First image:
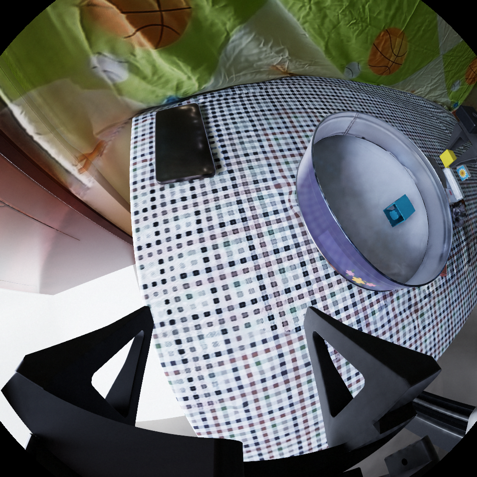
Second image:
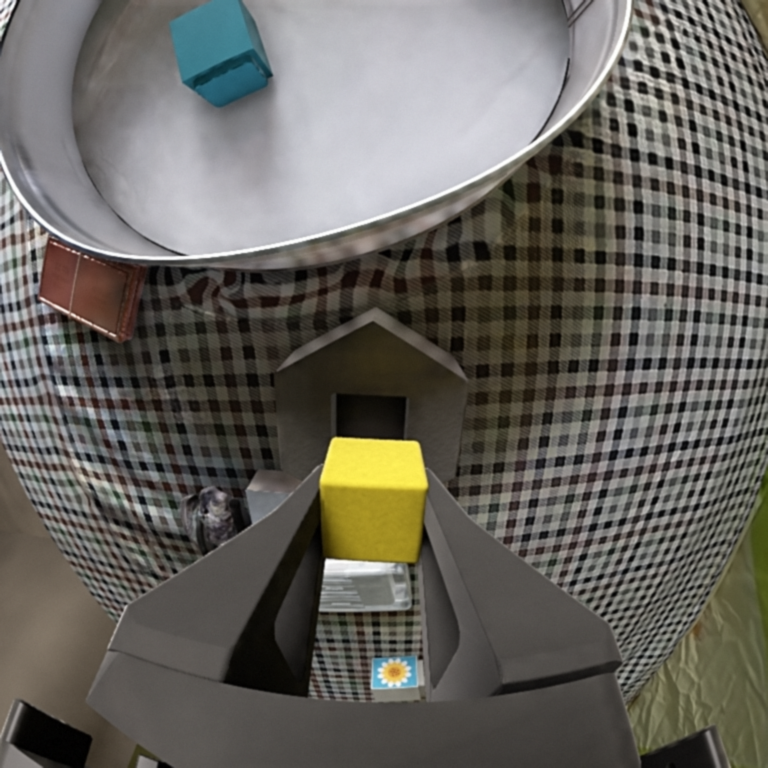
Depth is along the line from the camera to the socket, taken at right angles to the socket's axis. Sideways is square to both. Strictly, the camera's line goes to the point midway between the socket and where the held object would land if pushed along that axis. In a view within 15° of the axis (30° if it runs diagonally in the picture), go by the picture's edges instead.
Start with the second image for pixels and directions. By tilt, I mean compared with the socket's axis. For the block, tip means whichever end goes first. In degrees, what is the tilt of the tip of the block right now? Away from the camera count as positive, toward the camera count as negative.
+3°
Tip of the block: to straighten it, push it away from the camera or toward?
Toward
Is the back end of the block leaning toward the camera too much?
Yes
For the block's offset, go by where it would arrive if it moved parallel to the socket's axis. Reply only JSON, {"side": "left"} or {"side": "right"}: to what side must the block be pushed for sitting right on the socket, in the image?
{"side": "left"}
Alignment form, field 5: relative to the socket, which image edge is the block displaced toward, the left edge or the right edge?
Right edge
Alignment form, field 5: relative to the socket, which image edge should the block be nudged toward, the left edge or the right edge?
Left edge
